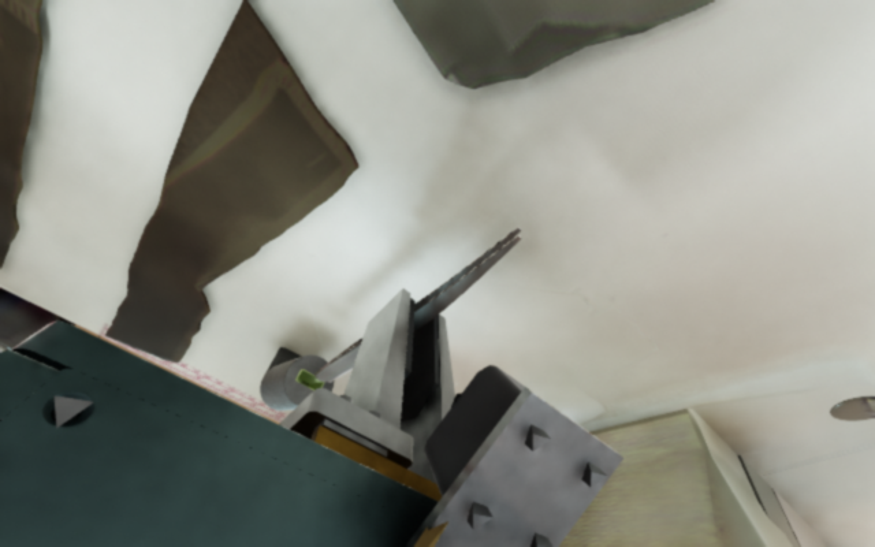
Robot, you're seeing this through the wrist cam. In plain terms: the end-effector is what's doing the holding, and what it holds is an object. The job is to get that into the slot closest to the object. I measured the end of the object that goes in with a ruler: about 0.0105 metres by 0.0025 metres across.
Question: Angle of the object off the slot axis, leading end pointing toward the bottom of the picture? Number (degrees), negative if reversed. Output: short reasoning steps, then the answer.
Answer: Leading end at [319, 380]
50 mm back along its center line: [366, 346]
If it were straight, that would be at [363, 370]
The difference has a component of 22.6 px toward the top of the picture
At about 2.18 px/mm, that's 22.6 / 2.18 = 10.4 mm
Its back end leans asin(10.4 / 50) = 12° that way, so its leading end points toward the bottom of the picture
=> +12
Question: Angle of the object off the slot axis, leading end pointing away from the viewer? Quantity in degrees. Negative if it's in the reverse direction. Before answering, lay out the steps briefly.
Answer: Leading end at [319, 380]
50 mm back along its center line: [366, 346]
If it were straight, that would be at [363, 370]
The difference has a component of 8.8 px away from the viewer
At about 1.9 px/mm, that's 8.8 / 1.9 = 4.6 mm
Its back end leans asin(4.6 / 50) = 5° that way, so its leading end points toward the viewer
=> -5
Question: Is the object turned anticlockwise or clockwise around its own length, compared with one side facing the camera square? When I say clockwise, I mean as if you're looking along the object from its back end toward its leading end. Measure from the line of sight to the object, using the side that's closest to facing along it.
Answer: anticlockwise
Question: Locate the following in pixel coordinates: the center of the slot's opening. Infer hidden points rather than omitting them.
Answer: [310, 380]
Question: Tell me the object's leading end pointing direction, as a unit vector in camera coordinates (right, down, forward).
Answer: [-0.65, 0.49, 0.59]
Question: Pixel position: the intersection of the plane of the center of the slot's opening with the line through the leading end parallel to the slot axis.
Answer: [310, 381]
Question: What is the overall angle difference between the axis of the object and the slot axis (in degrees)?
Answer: 13°
